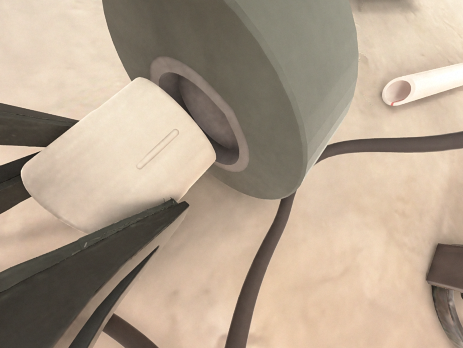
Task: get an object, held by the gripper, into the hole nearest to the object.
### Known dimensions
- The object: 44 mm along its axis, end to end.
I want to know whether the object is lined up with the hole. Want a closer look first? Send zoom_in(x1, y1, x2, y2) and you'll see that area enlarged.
zoom_in(0, 10, 280, 290)
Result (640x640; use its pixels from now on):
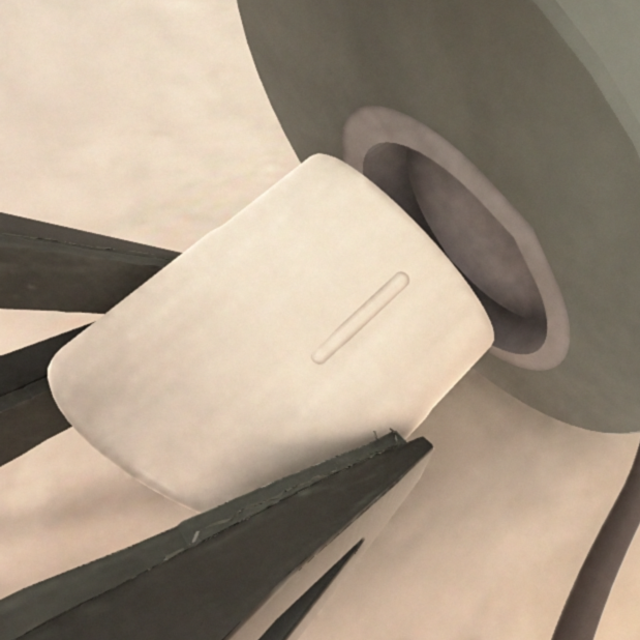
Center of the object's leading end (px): (412, 262)
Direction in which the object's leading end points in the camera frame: [0.65, -0.73, 0.21]
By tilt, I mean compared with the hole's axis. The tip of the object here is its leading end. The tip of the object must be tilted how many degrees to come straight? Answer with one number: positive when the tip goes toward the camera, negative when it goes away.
-7°
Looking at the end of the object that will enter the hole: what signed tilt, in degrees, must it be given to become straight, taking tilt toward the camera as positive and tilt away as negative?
-7°
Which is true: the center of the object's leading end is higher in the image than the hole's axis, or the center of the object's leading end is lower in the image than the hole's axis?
Higher
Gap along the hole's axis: 4.2 mm
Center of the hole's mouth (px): (453, 267)
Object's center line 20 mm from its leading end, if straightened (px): (323, 335)
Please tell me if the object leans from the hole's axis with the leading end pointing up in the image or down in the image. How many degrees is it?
3 degrees up
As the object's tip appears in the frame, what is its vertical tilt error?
Tip tilted up
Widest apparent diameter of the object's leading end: 259 px
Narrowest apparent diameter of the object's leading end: 52 px
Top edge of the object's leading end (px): (316, 161)
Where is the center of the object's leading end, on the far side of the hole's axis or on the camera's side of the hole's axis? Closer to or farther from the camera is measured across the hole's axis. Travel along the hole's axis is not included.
Far side
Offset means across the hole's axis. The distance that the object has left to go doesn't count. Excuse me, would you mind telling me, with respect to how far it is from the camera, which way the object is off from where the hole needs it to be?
Too far from the camera
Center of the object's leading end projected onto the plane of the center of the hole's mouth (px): (428, 248)
